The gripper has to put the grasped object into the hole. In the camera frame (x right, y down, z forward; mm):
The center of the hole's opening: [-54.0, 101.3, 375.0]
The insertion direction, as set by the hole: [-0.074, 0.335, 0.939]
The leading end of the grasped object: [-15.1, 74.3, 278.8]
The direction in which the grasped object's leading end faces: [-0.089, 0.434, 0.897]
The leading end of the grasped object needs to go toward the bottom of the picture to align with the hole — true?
No

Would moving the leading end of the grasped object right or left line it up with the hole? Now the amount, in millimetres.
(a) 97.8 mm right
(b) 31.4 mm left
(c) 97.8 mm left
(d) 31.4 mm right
b

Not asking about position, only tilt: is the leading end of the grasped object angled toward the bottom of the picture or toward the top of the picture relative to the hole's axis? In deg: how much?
6.2 degrees down

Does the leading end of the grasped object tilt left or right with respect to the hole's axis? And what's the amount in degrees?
0.9 degrees left
